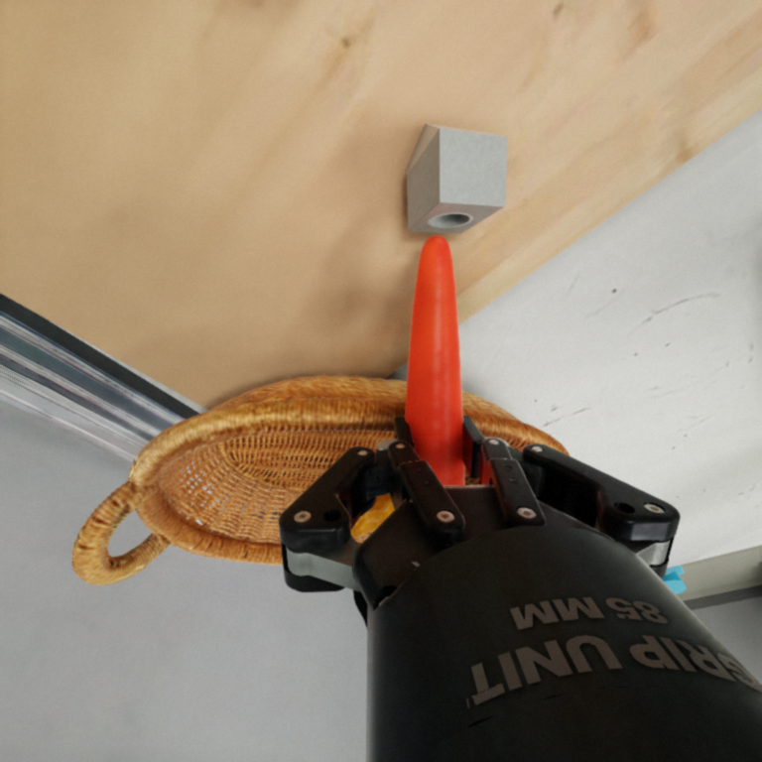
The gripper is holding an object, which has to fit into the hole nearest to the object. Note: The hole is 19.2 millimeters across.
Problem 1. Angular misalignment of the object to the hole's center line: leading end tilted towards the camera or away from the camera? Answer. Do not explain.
towards

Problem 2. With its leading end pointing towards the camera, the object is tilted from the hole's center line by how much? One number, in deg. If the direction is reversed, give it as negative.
7.1

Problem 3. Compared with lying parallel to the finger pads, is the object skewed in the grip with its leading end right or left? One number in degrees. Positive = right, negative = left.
-2.1

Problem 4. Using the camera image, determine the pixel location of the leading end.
(435, 235)

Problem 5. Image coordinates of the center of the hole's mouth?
(450, 220)

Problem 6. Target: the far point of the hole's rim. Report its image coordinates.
(449, 226)

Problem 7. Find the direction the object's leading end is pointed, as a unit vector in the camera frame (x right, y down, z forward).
[-0.05, -0.96, -0.26]

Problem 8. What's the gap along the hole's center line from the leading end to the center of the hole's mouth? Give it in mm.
5.8 mm

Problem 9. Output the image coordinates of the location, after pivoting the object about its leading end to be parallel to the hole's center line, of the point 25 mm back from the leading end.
(436, 284)

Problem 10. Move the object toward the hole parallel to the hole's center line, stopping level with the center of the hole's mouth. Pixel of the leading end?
(435, 223)
